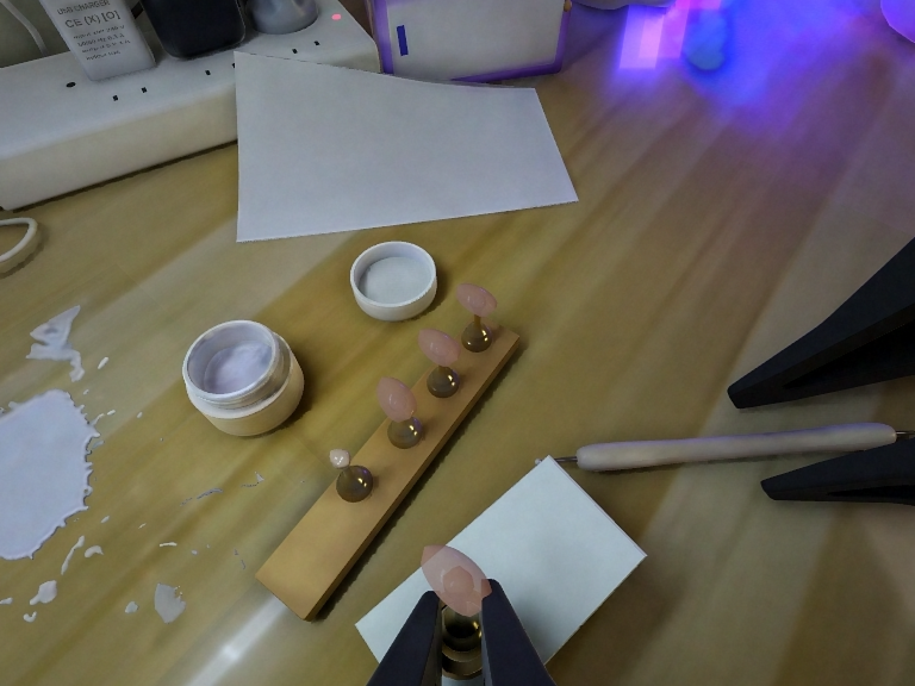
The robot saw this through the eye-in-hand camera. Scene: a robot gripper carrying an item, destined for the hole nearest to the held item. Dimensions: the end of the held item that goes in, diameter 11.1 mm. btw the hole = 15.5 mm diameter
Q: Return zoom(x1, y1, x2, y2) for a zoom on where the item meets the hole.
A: zoom(370, 506, 550, 686)
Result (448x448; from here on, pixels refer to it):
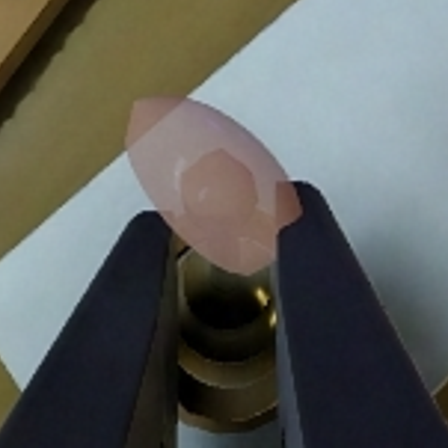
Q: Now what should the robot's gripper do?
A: Tilt the item's top 17 degrees toward the bottom of the picture, pivoting on its bottom. Then push it straight in.
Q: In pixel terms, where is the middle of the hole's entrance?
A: [225, 313]
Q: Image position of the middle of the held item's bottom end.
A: [230, 314]
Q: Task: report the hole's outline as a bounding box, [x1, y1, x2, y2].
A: [135, 214, 315, 421]
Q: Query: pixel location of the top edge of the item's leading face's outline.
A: [230, 244]
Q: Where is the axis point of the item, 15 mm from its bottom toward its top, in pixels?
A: [223, 237]
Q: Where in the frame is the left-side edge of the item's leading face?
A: [162, 315]
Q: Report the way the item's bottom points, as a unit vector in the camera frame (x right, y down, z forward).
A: [0.04, 0.76, 0.65]
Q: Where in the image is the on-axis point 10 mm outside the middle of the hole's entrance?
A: [225, 305]
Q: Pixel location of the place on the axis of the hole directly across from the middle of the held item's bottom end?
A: [225, 310]
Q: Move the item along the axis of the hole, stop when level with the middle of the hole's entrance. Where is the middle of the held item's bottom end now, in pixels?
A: [230, 317]
